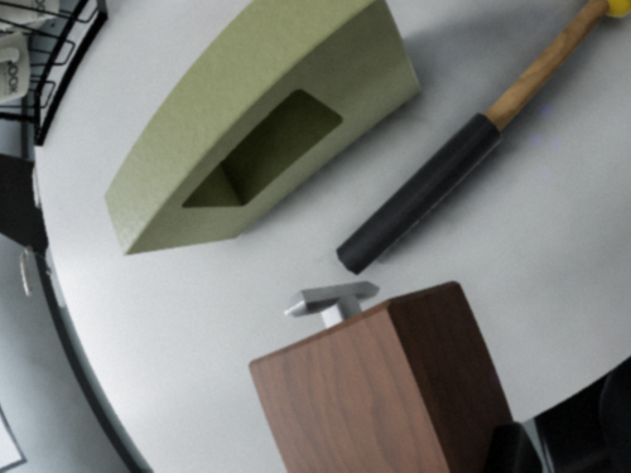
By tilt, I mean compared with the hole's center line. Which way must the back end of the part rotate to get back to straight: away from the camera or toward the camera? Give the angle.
Away from the camera, 12°
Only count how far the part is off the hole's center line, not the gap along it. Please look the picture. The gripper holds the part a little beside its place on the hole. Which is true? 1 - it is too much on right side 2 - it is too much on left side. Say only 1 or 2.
2
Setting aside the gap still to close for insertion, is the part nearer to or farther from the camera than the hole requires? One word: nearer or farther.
nearer
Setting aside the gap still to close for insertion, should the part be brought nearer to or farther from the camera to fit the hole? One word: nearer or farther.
farther
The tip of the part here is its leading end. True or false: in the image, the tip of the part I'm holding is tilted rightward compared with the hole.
True
